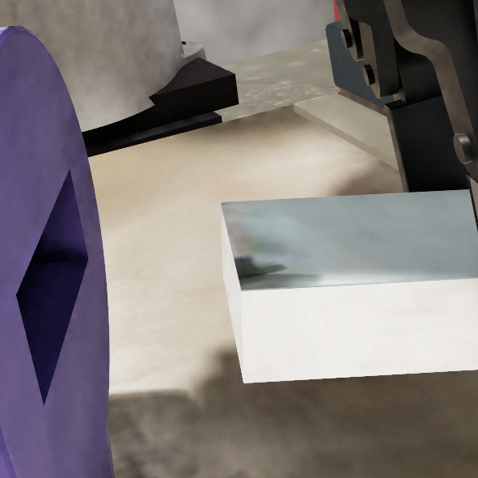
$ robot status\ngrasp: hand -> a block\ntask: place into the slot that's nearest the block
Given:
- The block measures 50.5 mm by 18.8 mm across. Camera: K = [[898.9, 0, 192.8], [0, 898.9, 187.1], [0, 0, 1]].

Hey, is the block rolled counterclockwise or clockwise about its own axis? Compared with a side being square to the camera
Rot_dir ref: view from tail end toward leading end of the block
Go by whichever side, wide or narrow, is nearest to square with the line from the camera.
Counterclockwise
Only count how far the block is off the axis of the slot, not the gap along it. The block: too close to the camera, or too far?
Too far
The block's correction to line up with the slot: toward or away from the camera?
Toward
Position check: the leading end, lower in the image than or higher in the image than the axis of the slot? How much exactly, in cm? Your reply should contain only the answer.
Lower, 0.53 cm
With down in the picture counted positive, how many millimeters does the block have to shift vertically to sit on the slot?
-5.3 mm
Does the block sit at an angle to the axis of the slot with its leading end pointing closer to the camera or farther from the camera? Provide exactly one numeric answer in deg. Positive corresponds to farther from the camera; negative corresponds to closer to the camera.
-7
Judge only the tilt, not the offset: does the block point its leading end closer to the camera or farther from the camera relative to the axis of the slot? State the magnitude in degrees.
Closer, 7 deg
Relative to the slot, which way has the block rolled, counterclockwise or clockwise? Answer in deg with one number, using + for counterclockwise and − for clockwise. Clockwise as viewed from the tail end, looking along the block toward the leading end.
-6
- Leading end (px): (230, 282)
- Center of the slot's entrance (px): (58, 273)
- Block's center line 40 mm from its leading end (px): (420, 272)
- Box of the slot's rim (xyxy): [16, 168, 88, 406]
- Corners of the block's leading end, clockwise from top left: (220, 202), (241, 289), (243, 383), (223, 276)
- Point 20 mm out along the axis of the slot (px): (157, 263)
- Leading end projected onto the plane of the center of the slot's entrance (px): (74, 298)
